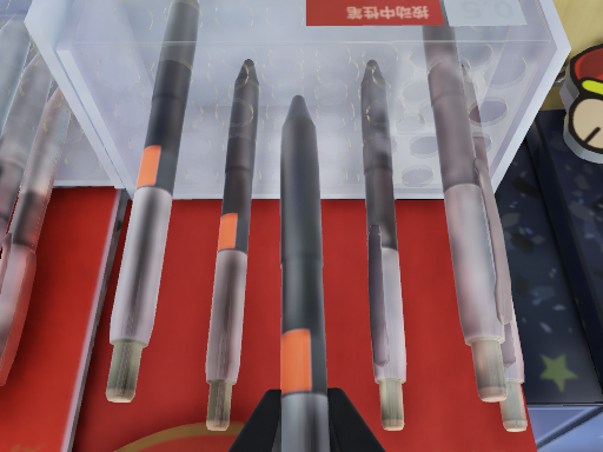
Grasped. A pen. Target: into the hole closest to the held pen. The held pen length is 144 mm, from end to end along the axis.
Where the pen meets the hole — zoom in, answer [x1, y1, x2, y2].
[190, 10, 360, 180]
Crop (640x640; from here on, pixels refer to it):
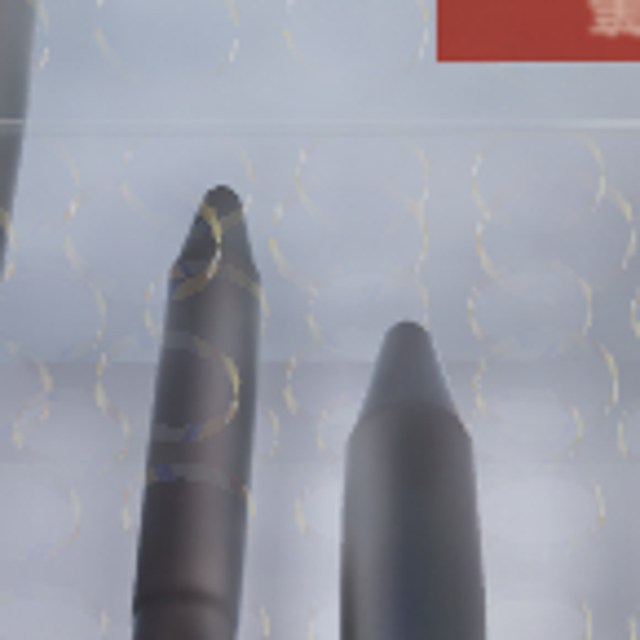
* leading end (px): (406, 330)
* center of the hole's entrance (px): (349, 245)
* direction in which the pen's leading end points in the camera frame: [-0.02, -0.84, 0.54]
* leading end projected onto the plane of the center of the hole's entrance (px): (407, 254)
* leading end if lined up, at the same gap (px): (346, 321)
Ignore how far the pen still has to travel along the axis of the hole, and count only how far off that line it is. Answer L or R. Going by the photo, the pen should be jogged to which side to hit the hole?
L
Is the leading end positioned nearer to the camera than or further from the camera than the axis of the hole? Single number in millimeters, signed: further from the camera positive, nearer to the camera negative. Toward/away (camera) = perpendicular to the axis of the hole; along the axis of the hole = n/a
1
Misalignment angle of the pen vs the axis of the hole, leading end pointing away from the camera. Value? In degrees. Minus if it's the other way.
0.4
